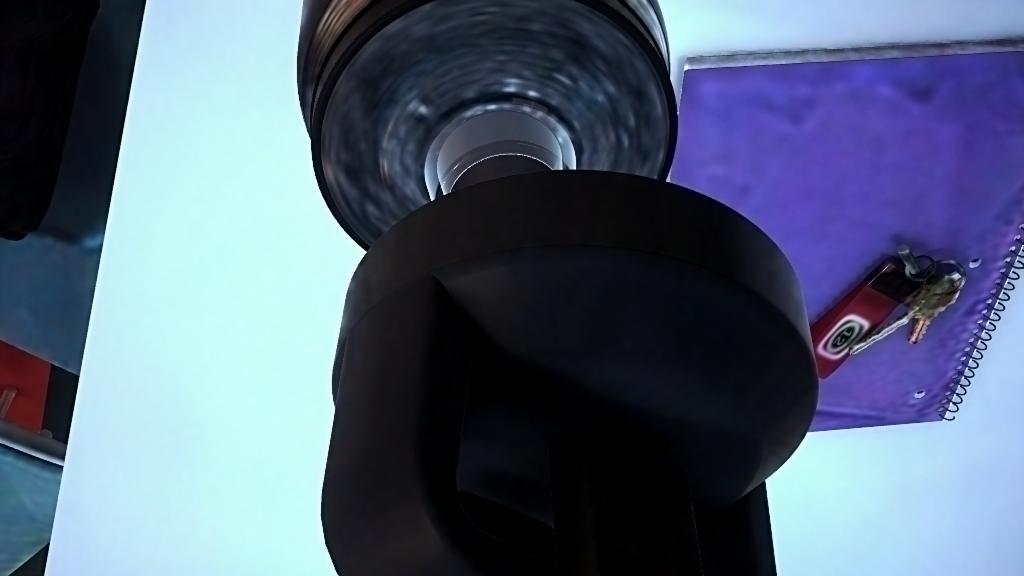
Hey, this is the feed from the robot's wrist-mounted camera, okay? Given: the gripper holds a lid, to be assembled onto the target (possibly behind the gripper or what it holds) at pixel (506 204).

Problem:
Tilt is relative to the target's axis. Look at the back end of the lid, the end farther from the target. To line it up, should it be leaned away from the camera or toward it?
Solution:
Toward it

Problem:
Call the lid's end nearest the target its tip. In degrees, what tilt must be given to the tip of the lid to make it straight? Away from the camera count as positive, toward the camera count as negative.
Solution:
+6°

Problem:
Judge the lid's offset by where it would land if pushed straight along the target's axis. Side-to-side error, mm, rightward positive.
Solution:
6.8 mm

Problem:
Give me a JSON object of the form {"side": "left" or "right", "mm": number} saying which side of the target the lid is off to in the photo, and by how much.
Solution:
{"side": "right", "mm": 6.8}
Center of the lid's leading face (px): (571,338)
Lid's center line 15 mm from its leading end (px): (571,413)
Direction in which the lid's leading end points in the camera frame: [0.04, -0.75, 0.66]
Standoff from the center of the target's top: 38.0 mm
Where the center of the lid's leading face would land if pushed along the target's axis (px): (541,202)
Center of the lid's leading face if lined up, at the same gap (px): (530,341)
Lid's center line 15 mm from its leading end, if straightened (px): (586,405)
